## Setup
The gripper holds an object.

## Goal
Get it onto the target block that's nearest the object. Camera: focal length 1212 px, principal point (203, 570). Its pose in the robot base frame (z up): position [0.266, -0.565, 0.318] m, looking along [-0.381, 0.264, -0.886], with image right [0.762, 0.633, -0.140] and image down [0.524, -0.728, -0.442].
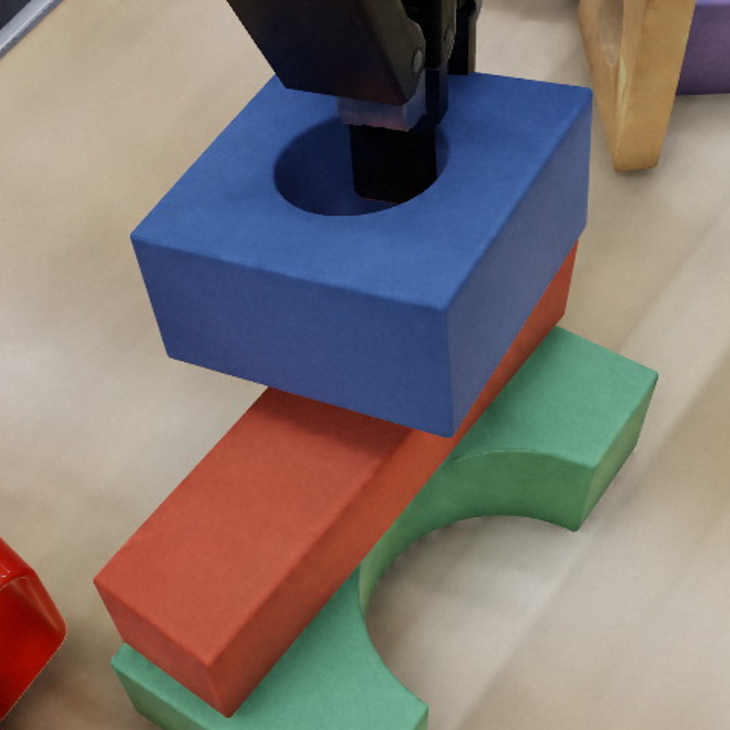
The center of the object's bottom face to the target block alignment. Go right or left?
left
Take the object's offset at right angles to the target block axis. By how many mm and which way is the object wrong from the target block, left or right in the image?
7.3 mm right
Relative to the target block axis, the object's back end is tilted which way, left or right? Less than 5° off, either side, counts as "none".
none
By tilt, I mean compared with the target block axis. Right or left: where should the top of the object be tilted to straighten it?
right
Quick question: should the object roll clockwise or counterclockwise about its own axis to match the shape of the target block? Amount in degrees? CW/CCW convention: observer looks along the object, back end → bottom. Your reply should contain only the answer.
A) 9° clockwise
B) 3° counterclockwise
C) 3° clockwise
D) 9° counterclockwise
A
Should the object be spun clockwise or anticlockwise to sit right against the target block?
clockwise
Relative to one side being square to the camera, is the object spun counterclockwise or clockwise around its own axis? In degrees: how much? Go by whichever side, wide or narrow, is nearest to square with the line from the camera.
32° clockwise
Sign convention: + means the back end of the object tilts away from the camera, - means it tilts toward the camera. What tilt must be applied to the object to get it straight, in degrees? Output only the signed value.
-11
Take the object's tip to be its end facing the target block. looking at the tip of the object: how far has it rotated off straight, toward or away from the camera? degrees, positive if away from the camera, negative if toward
-11°
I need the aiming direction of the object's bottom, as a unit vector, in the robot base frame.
[0.17, -0.11, -0.98]
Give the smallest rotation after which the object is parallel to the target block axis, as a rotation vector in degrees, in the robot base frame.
[6, 10, 0]
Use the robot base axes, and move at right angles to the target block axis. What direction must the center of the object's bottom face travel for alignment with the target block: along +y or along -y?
-y
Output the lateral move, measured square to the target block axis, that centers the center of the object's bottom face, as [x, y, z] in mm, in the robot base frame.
[6.9, -20.6, 0.0]
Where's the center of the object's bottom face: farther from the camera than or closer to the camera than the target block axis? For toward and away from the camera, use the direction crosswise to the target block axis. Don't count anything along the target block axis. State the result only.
farther
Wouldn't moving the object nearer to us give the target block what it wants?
Yes
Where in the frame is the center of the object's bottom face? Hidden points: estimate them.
(376, 292)
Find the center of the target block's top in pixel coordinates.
(349, 392)
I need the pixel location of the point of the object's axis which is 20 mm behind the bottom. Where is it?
(368, 223)
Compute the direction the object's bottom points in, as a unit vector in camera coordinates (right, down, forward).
[0.20, 0.60, 0.77]
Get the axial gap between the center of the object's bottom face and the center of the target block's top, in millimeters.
11.4
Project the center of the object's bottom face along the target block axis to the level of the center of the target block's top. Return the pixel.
(376, 322)
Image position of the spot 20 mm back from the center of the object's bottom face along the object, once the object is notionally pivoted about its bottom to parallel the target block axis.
(375, 235)
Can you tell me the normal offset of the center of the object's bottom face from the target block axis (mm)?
21.8
